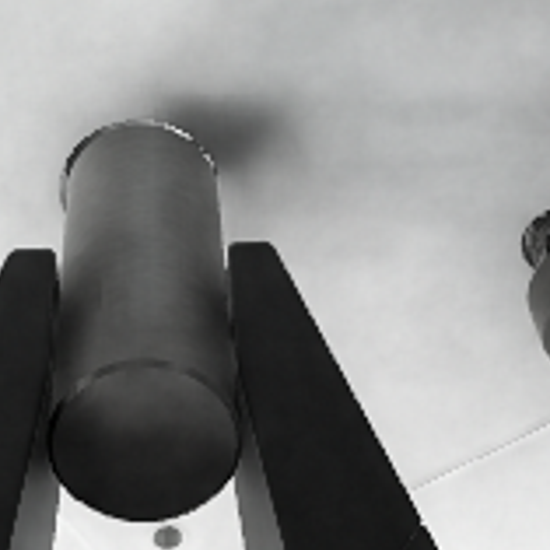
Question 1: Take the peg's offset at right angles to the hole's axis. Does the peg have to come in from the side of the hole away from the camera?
No
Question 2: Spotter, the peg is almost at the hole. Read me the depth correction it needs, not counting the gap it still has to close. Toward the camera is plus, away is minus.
-3.6 mm
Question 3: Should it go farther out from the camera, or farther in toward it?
Farther out from the camera, 3.6 mm.
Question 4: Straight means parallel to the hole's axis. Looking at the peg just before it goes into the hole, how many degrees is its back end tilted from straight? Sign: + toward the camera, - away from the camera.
+5°
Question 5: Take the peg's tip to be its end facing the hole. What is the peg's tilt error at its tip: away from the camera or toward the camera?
The tip is off by 5° away from the camera.
